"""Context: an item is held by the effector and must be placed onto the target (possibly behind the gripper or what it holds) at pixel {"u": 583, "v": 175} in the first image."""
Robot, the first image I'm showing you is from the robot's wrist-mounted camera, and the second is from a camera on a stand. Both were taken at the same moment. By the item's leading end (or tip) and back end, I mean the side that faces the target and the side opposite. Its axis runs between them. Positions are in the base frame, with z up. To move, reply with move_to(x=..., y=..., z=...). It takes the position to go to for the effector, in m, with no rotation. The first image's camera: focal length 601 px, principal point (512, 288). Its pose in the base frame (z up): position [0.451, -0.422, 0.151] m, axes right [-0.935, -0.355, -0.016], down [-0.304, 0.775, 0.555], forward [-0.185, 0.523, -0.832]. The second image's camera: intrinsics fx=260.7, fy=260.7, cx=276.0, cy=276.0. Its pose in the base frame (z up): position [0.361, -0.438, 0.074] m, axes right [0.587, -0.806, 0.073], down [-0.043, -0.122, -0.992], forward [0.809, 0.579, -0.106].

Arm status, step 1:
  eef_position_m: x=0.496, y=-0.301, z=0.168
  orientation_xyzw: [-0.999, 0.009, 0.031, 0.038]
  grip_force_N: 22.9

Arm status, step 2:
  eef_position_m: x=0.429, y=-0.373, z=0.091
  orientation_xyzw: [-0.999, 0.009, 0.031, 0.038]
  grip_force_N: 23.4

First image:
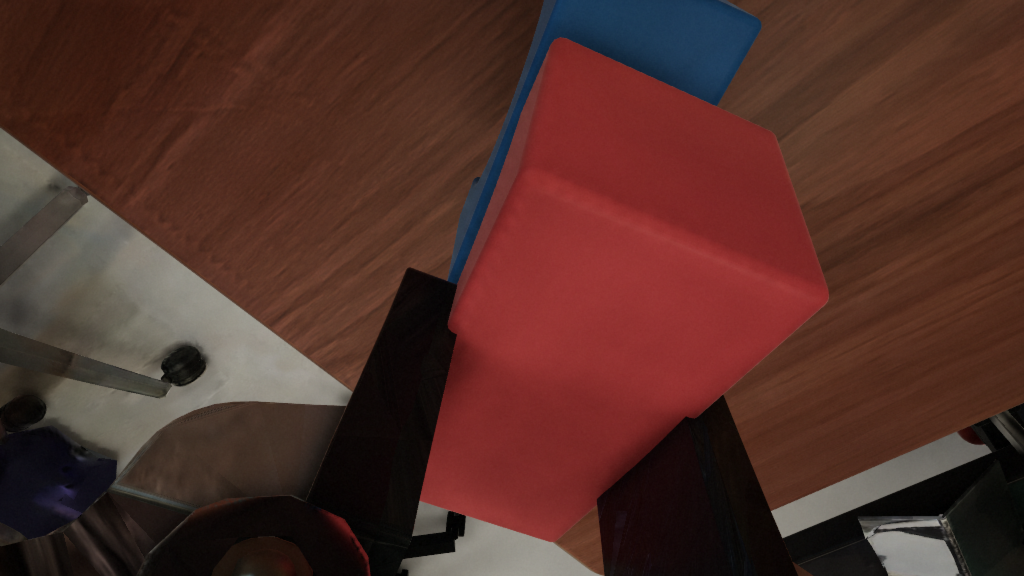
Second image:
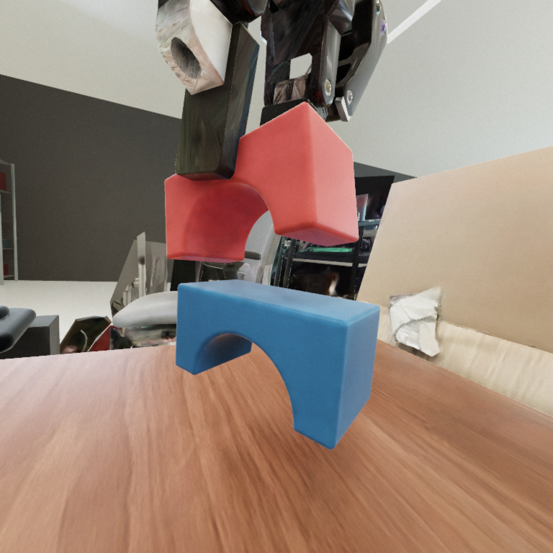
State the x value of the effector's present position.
0.429 m
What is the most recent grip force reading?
23.4 N
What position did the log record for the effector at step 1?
x=0.496, y=-0.301, z=0.168
